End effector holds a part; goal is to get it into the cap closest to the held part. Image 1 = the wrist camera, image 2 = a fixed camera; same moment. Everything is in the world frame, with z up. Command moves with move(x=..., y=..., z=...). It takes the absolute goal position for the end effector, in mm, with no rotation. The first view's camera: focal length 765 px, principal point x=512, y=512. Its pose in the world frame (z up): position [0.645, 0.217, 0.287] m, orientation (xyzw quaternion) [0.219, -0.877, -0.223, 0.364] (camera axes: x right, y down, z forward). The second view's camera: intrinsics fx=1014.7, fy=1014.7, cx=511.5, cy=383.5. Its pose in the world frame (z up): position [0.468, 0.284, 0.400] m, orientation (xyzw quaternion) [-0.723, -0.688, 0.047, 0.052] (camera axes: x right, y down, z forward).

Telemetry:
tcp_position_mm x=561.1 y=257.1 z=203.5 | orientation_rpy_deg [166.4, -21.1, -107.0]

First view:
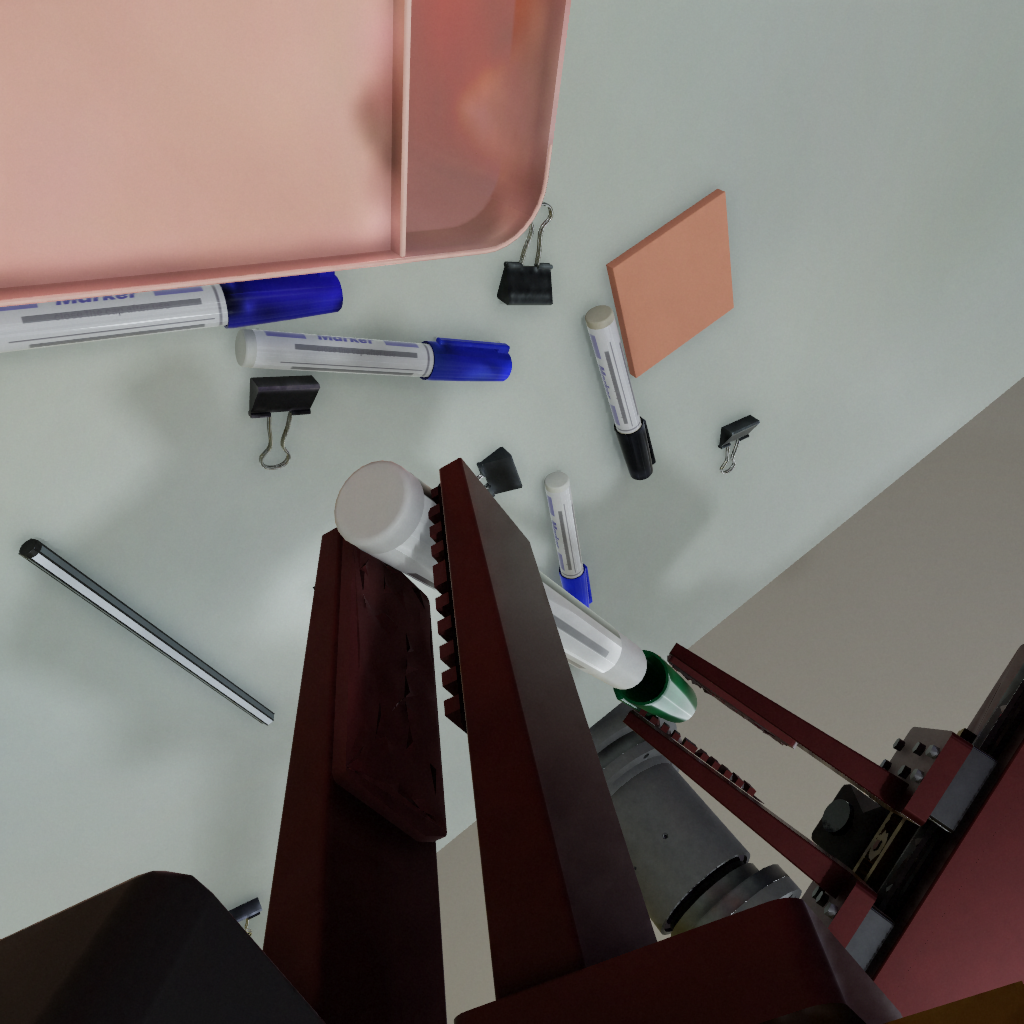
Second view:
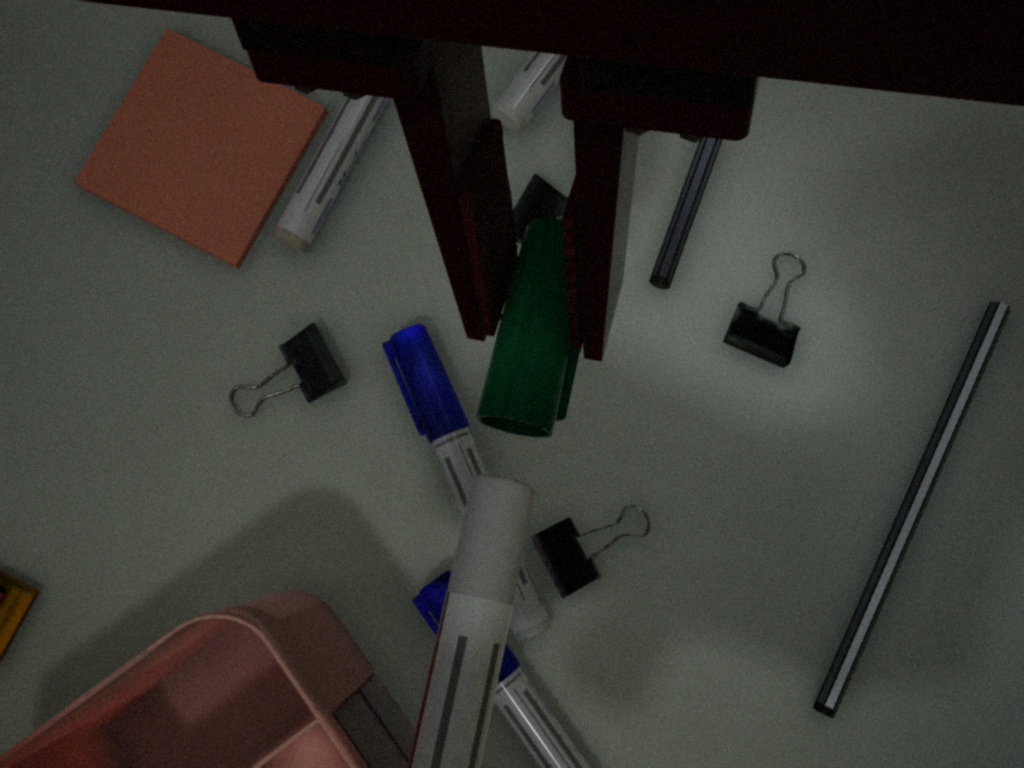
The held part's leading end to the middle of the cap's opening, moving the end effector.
move(x=550.1, y=259.6, z=204.3)
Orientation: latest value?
[166.4, -21.1, -107.0]
